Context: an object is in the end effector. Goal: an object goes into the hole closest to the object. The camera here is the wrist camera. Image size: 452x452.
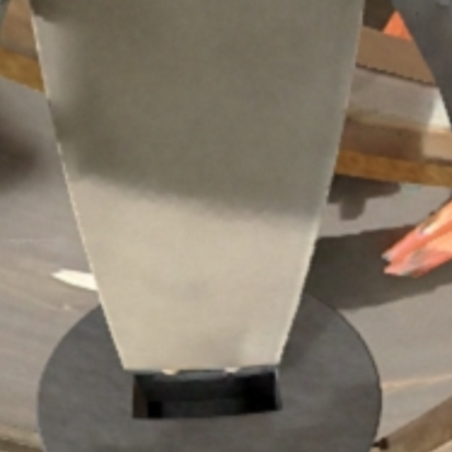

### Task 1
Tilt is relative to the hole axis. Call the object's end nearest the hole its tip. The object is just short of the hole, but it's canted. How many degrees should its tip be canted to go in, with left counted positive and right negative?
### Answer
-4°
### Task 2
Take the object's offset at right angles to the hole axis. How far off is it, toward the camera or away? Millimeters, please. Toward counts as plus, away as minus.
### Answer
-5 mm
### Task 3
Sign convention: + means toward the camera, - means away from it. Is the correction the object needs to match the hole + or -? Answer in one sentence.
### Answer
The correction is +.
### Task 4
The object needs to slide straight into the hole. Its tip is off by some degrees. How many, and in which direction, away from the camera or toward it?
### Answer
5 degrees, away from the camera.
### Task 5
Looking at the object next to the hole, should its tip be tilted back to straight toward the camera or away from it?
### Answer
Its tip should be tilted back toward the camera.
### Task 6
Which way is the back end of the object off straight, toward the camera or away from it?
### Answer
Toward the camera, by 5°.
